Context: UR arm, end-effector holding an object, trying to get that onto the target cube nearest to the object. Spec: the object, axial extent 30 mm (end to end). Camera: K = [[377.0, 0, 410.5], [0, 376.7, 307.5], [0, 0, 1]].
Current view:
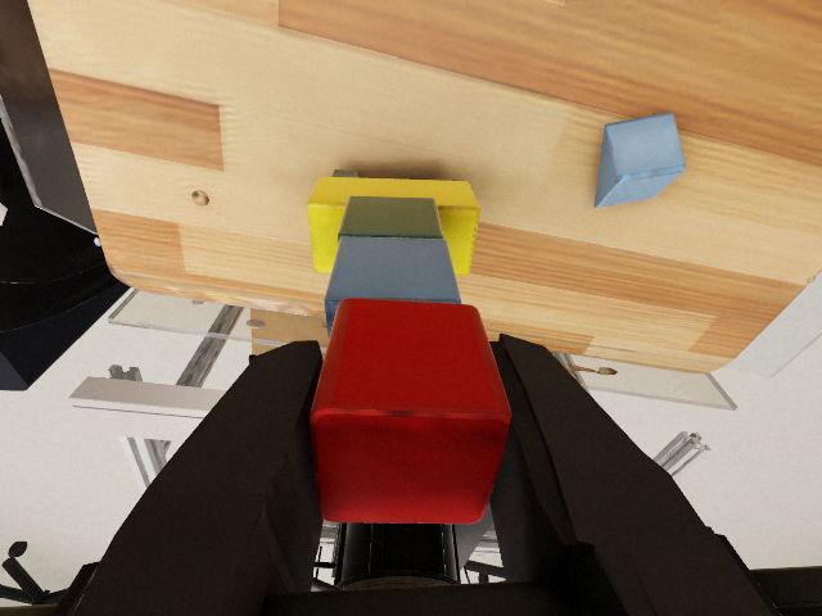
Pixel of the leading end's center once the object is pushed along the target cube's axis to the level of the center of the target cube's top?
[404, 349]
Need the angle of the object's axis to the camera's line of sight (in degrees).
39 deg
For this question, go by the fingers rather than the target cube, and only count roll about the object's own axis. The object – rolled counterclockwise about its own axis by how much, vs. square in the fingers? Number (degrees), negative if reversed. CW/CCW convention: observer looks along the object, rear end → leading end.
-6
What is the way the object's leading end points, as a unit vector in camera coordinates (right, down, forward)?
[-0.03, -0.54, 0.84]
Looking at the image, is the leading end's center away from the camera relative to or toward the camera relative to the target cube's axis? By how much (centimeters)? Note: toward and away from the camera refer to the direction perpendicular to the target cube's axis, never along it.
toward, 0.07 cm
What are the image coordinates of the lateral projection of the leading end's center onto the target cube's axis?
[392, 356]
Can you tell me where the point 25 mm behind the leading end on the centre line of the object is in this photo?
[407, 449]
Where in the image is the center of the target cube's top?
[392, 352]
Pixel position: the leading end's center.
[404, 354]
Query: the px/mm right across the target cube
4.4
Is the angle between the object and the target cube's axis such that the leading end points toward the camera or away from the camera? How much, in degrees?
away, 4 deg
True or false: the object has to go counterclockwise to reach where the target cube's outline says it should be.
True.
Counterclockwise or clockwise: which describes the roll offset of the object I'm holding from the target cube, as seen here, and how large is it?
Clockwise, 3°.
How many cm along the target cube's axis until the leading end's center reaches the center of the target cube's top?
0.16 cm
